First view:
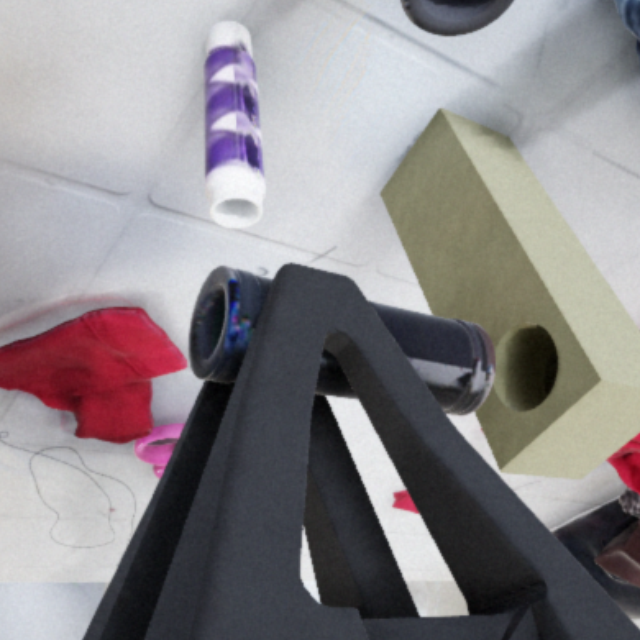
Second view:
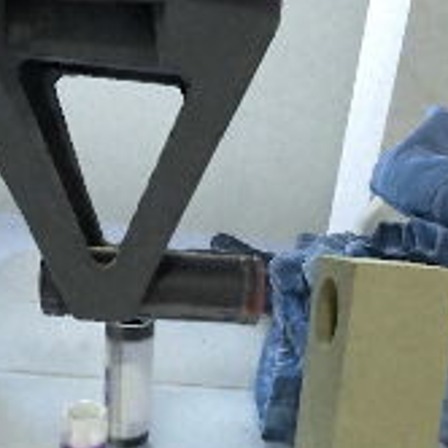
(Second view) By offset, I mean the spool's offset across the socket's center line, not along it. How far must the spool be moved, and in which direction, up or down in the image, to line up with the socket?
5 mm down
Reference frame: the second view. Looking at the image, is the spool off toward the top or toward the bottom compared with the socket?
It's off toward the top of the image.
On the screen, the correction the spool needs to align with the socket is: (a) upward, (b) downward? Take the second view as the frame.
(b) downward
